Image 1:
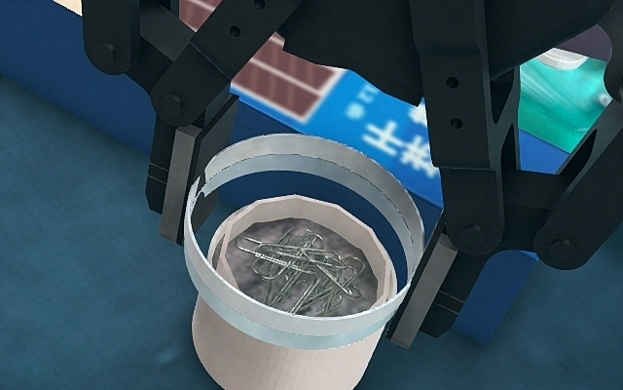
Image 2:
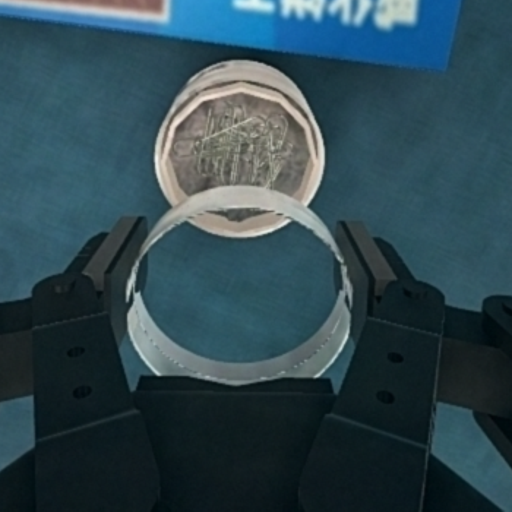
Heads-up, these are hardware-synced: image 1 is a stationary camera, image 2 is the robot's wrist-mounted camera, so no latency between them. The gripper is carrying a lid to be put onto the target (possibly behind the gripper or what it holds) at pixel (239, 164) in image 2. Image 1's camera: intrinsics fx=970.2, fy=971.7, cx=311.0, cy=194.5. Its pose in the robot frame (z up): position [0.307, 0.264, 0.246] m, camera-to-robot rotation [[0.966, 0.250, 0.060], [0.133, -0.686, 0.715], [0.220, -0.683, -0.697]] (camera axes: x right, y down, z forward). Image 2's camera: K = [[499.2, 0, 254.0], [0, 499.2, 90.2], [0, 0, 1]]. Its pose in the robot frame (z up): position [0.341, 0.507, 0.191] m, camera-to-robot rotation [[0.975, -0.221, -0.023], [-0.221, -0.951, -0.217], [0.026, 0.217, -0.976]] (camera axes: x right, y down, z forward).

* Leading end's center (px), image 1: (297, 253)
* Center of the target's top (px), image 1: (307, 258)
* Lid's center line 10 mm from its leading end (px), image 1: (305, 227)
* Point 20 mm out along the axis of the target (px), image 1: (323, 212)
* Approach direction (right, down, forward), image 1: [-0.22, 0.68, 0.70]
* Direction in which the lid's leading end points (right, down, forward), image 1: [-0.20, 0.66, 0.72]
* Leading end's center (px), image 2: (240, 278)
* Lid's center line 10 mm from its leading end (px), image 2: (239, 302)
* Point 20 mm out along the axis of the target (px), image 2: (239, 190)
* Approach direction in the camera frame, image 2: [-0.03, -0.22, 0.98]
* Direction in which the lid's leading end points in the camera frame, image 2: [-0.02, -0.25, 0.97]
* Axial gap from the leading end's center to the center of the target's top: 26.7 mm
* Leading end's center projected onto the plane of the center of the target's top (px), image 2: (240, 231)
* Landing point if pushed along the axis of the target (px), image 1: (277, 316)

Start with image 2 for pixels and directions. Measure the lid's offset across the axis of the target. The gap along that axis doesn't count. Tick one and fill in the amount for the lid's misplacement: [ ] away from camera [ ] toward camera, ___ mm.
Away from camera, 23.6 mm

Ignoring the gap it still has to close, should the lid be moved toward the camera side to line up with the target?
Yes

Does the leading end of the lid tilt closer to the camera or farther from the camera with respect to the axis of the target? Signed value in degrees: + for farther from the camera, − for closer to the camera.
-2

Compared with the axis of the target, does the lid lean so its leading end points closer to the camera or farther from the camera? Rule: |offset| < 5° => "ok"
ok

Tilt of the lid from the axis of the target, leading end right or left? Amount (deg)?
Right, 1°

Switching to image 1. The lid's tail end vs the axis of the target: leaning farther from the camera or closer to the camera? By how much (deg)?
Closer, 2°

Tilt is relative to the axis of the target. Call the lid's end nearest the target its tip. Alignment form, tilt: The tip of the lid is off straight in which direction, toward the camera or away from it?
The tip is off straight by 2° away from the camera.
